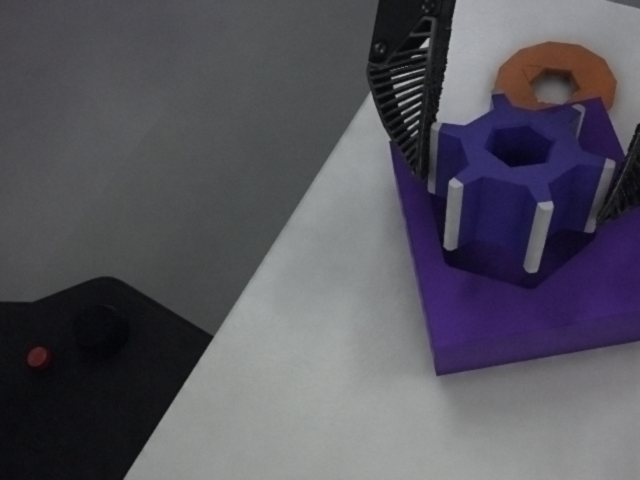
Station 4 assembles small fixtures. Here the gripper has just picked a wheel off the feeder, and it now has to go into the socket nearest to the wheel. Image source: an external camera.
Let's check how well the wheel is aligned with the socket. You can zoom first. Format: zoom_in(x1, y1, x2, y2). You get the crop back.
zoom_in(310, 110, 640, 440)
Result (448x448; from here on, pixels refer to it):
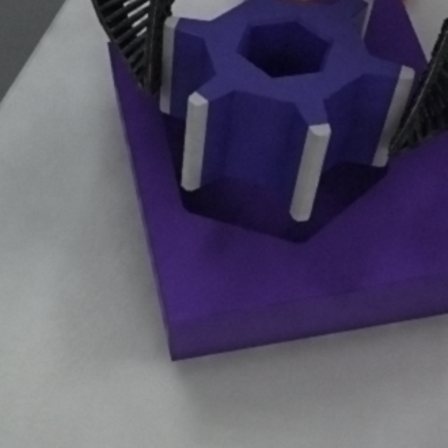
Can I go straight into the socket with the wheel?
Not yet. Tilt the wheel's back end 2° left and 14° towards the camera, pivoting on its leading end. Shift the wheel 5.5 mm away from the camera. Then push it straight in.
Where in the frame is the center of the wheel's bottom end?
(268, 133)
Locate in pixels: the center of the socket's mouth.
(271, 141)
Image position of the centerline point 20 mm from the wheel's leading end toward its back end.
(277, 88)
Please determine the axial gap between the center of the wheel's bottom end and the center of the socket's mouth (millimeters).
14.3
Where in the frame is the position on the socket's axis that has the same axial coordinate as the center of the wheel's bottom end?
(273, 119)
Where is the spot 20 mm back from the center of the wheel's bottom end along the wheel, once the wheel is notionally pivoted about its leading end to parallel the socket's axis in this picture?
(272, 100)
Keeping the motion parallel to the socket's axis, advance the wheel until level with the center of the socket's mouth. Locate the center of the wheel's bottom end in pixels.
(266, 155)
